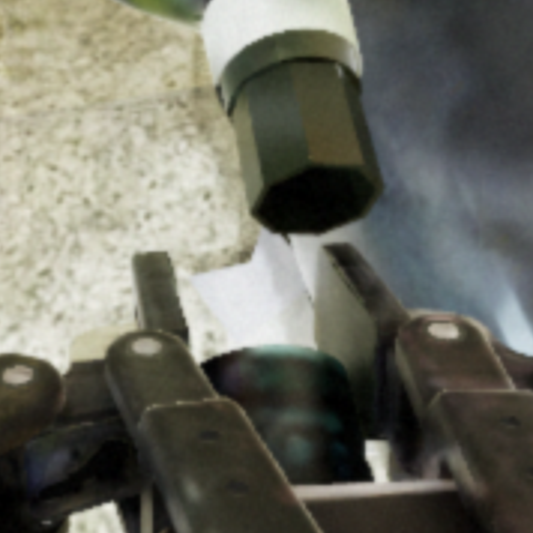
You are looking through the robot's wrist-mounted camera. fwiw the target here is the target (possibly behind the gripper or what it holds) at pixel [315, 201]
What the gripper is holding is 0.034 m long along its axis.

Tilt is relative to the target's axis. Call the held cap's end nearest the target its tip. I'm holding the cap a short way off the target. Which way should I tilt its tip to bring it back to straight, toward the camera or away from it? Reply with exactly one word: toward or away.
toward
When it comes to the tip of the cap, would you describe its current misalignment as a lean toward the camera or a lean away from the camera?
Away
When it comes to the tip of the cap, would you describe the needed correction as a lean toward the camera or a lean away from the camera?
Toward
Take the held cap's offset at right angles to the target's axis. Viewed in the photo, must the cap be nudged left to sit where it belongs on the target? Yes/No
No
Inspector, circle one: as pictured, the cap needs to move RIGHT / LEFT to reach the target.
Right
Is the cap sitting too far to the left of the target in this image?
Yes
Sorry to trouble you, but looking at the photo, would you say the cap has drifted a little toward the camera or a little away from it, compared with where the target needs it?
away
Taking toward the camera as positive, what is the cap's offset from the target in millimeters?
-4.0 mm
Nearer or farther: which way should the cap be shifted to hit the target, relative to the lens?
Nearer
